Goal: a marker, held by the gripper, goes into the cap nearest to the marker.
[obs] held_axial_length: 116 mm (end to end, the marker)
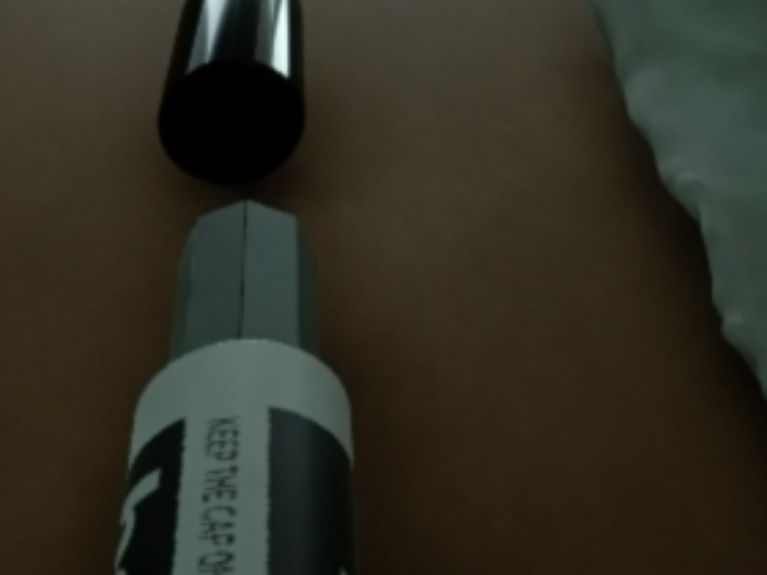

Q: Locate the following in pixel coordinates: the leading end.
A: [248, 258]
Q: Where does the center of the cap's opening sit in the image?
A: [230, 125]
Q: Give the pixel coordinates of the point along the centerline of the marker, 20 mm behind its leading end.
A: [243, 385]
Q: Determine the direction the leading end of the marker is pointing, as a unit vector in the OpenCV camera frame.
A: [0.01, -0.57, 0.82]
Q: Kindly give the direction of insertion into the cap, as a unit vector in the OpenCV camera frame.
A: [0.04, -0.64, 0.77]
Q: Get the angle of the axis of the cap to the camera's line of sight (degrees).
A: 33°
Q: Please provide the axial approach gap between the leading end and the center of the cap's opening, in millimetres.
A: 27 mm
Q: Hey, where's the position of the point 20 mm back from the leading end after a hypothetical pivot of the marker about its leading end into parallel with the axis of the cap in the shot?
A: [237, 399]
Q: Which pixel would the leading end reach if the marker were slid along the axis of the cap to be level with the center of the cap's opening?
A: [258, 113]
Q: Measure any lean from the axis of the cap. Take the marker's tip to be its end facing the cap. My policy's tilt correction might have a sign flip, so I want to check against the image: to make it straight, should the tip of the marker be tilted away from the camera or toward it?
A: The tip should be tilted toward the camera.
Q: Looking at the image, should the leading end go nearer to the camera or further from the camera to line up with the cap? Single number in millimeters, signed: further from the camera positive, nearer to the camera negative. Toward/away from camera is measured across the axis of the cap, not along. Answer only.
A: 2
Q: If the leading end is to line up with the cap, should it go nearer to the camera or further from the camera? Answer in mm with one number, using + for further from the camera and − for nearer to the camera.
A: 2
